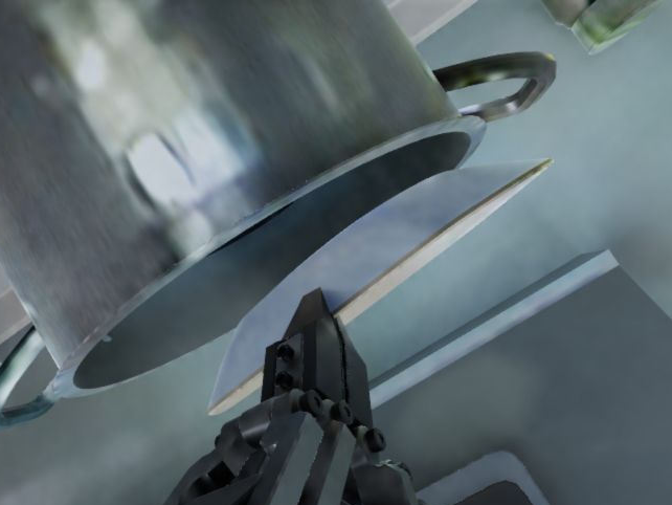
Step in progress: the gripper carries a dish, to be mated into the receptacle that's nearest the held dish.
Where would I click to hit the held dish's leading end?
[337, 257]
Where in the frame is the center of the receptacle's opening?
[282, 274]
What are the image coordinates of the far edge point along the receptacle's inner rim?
[301, 288]
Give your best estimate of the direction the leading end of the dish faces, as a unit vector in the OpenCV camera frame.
[-0.59, -0.80, 0.11]
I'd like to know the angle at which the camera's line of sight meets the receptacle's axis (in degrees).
81.3 deg
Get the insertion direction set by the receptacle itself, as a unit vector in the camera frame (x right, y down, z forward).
[-0.53, -0.84, 0.08]
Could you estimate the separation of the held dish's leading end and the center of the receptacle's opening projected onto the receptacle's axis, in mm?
8.9 mm
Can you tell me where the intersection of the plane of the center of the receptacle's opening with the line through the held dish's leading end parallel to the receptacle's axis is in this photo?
[328, 243]
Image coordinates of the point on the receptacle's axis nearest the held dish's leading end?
[290, 287]
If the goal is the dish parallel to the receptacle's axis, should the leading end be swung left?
no
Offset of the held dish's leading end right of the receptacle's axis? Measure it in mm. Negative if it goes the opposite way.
30.8
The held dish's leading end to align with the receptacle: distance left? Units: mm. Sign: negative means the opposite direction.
30.8
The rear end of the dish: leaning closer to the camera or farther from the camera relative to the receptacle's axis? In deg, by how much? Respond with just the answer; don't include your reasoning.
closer, 1.6 deg
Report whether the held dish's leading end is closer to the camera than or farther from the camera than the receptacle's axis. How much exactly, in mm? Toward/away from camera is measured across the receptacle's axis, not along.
Unclear from this view: somewhere between 14.0 mm closer and 1.0 mm farther. I'd look again from closer, or from another side.
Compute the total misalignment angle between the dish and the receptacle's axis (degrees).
4.7 deg
